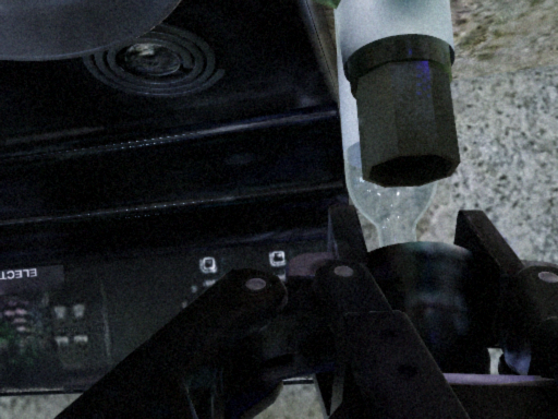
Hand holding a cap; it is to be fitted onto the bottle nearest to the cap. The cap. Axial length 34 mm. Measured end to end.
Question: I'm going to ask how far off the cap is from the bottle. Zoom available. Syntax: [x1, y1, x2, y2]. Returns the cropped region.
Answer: [290, 110, 540, 360]
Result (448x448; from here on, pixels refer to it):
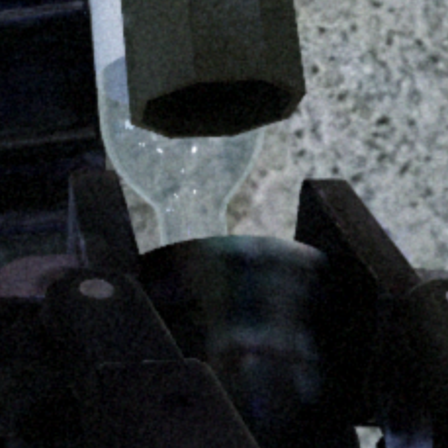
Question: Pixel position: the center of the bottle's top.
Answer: [215, 109]
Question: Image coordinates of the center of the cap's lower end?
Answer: [223, 278]
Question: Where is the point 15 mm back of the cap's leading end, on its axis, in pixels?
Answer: [232, 379]
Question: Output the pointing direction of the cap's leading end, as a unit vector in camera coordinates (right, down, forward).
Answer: [0.02, -0.89, 0.46]
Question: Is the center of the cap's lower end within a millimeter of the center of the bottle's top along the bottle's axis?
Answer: no
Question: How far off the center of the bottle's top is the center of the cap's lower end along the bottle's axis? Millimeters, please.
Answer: 24 mm
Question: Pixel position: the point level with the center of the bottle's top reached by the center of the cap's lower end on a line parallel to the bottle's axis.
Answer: [207, 124]
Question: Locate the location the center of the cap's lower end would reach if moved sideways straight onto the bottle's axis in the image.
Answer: [232, 269]
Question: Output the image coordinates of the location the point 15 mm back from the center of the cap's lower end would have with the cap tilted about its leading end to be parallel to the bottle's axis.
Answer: [235, 383]
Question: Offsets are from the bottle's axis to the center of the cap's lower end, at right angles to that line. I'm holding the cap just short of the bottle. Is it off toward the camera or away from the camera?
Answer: It's off away from the camera.
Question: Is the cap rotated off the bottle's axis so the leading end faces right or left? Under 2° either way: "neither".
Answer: neither
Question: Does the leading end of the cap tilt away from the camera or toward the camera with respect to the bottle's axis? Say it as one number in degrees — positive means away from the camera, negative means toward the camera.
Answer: 10
